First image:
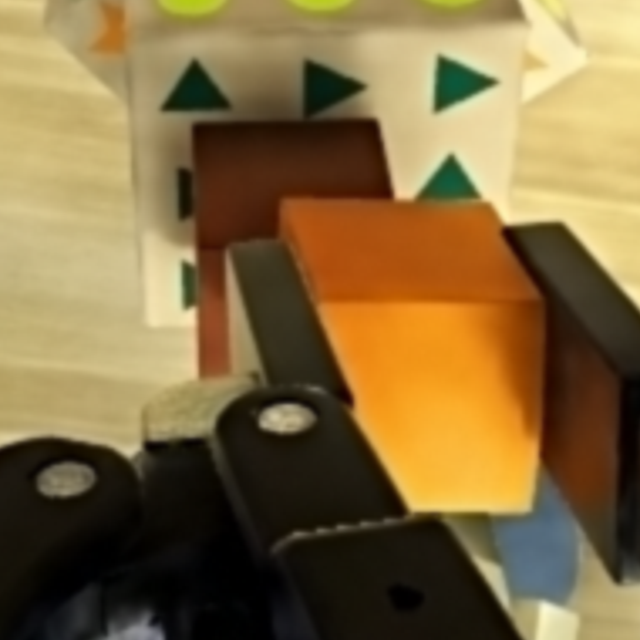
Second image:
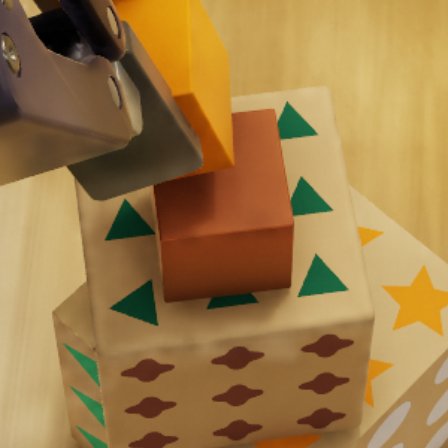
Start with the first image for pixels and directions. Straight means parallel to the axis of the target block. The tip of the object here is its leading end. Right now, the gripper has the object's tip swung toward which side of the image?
Left
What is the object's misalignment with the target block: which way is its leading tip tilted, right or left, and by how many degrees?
Left, 6 degrees
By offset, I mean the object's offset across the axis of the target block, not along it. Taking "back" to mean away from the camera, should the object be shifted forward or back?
back
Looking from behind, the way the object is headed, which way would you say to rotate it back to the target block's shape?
Counterclockwise.
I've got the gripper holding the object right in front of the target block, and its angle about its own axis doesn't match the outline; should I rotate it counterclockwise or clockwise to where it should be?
Rotate it 5° counterclockwise.
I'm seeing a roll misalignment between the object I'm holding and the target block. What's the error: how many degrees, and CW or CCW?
5° CW
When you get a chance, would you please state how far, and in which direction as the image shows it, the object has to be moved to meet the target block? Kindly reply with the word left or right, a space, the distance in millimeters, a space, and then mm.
left 10.0 mm
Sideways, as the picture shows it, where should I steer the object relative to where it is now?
Further left
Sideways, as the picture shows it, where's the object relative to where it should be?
Too far right
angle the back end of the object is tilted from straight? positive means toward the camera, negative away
+16°
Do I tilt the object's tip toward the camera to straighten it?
Yes.
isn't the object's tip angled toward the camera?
no
